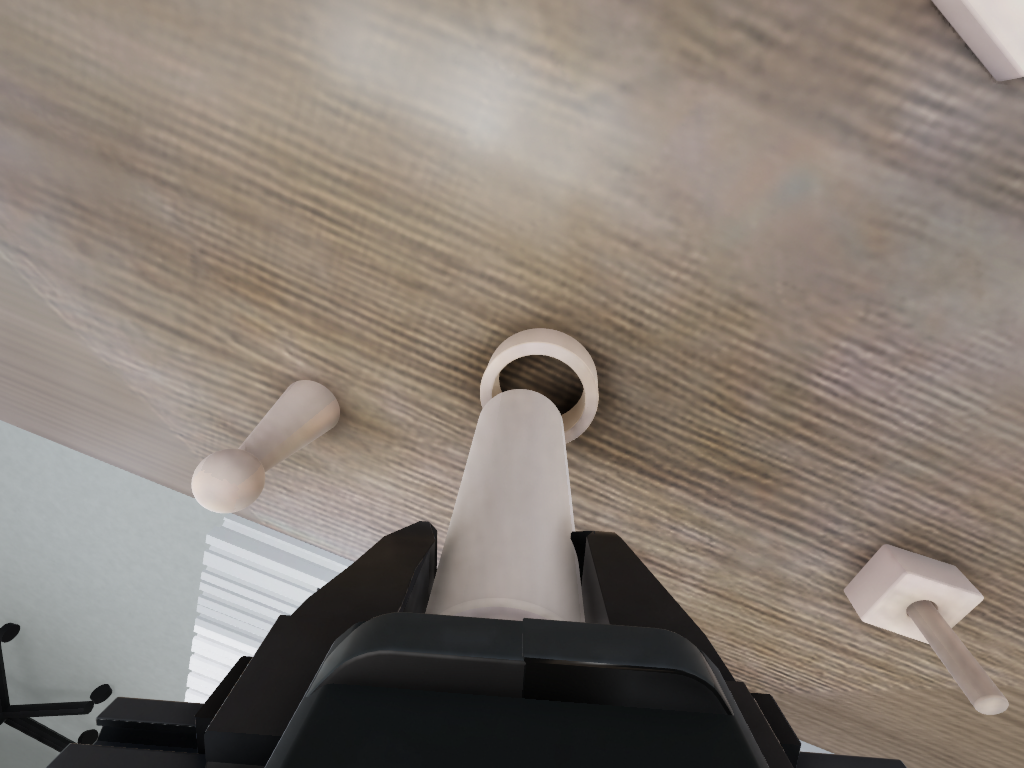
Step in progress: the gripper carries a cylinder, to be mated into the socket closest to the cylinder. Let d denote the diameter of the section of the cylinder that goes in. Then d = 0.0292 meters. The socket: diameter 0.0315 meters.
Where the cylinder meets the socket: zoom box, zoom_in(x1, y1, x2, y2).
zoom_in(340, 270, 750, 680)
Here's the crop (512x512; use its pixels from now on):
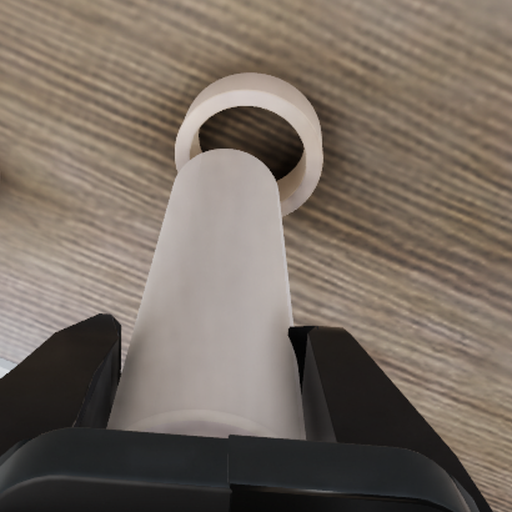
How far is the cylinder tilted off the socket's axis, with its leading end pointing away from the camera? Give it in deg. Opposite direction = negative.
4
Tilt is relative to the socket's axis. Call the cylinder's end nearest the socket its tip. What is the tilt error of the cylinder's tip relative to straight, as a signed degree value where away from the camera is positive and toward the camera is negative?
+4°
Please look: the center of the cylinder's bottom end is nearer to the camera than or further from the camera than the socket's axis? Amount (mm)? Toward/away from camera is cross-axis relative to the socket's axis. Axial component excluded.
10 mm further
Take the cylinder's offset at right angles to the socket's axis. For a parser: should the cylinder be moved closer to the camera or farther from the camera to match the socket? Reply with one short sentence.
It should be moved closer to the camera.
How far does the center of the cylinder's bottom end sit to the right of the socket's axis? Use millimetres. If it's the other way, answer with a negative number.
-4
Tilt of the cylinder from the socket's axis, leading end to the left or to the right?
left
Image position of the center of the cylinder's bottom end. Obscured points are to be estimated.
(225, 197)
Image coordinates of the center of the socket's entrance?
(247, 160)
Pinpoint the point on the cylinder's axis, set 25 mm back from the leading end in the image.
(221, 246)
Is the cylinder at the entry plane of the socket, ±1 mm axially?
no
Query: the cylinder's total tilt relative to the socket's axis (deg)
6
